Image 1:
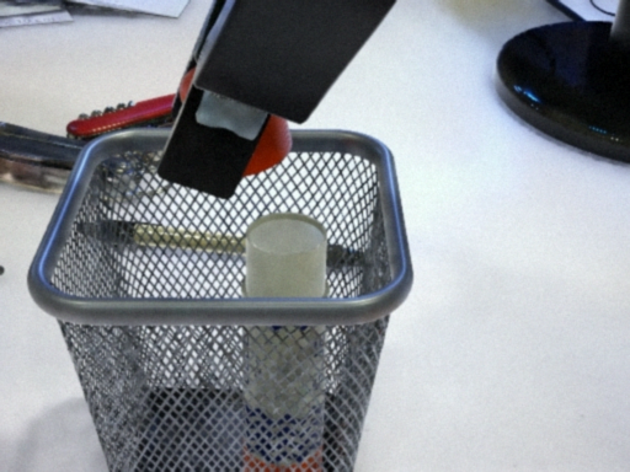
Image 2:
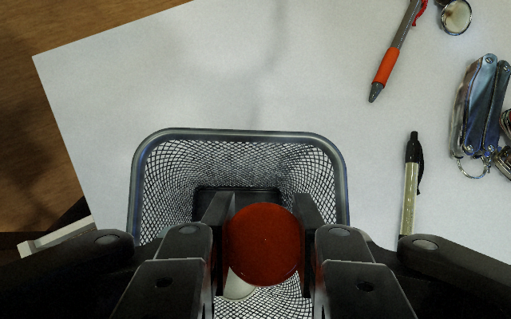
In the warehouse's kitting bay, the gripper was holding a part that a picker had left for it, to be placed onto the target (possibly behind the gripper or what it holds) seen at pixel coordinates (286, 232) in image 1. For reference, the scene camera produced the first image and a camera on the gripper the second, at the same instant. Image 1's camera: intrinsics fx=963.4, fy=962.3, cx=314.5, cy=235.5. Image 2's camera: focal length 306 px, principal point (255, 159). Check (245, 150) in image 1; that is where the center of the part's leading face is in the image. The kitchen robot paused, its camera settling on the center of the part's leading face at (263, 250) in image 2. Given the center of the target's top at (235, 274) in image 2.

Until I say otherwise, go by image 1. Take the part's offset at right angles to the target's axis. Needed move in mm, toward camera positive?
10.9 mm
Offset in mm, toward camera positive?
-10.9 mm
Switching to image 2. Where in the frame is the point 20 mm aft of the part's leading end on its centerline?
(264, 243)
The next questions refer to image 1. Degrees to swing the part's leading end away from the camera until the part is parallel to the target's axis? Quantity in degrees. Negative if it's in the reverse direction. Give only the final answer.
-5.3
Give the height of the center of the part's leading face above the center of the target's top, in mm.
20.9 mm
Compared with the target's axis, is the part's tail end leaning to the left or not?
Yes
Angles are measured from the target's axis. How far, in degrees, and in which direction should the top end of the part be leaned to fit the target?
11.7° to the right
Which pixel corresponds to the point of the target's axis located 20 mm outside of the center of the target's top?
(287, 171)
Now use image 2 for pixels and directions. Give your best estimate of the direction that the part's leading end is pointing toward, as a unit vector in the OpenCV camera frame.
[0.02, 0.39, 0.92]
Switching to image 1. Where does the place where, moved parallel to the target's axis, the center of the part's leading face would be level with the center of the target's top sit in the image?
(246, 213)
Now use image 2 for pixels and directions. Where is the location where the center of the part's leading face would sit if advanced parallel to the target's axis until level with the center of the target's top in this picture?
(258, 246)
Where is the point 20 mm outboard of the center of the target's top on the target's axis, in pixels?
(236, 282)
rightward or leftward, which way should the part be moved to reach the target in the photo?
leftward
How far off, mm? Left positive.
-10.6 mm
